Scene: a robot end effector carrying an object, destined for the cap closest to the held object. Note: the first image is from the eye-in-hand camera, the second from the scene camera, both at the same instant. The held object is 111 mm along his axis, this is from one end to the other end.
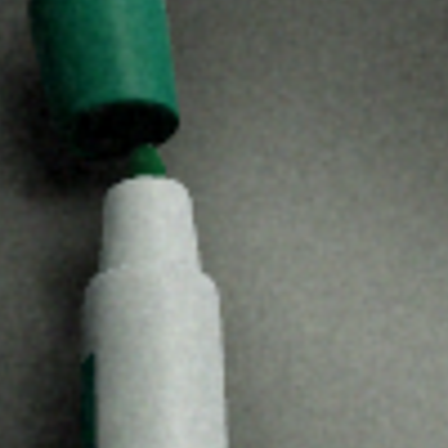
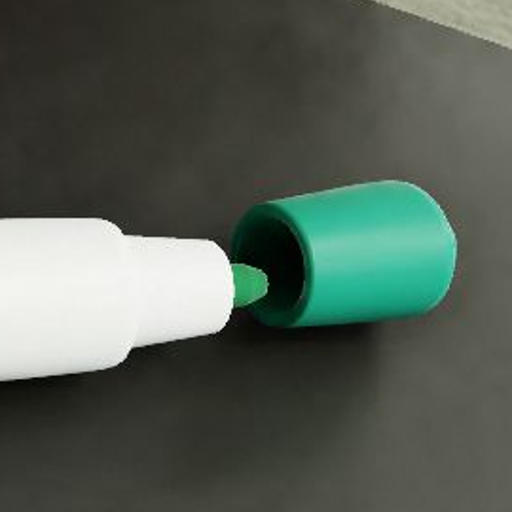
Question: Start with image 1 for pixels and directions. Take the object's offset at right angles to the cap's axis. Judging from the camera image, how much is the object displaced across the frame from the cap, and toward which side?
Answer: 3.2 mm toward the right
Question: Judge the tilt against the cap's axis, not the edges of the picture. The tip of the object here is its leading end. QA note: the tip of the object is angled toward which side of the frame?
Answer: Right
